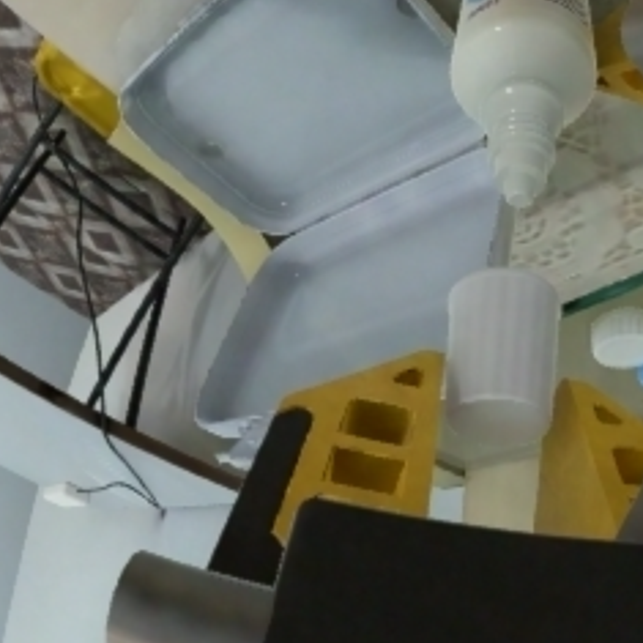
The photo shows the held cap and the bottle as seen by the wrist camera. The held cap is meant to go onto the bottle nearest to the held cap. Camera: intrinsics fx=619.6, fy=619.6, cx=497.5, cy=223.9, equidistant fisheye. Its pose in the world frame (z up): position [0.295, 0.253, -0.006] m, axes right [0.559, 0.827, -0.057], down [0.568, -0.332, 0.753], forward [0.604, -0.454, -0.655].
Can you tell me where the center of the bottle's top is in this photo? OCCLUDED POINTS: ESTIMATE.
[519, 201]

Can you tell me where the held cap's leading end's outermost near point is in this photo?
[506, 265]

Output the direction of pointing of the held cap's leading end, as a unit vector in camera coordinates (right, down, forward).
[0.05, -0.68, 0.73]

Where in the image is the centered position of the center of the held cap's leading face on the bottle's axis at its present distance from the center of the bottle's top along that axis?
[515, 295]

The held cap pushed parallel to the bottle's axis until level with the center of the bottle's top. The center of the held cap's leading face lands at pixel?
[510, 210]

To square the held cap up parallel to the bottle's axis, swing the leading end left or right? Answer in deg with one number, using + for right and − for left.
0

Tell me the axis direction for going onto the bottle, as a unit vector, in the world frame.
[0.00, 0.00, -1.00]

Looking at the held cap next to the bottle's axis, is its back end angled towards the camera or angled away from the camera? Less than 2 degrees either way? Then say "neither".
Towards

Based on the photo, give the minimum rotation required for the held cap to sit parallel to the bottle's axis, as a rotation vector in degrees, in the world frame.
[4, 5, 0]

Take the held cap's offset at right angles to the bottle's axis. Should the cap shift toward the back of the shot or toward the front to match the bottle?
Toward the front

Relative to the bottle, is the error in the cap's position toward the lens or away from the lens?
Away from the lens

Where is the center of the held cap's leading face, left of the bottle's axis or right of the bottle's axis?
Left

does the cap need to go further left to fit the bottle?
no

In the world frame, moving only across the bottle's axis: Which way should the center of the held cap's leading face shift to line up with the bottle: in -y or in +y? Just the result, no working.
+y
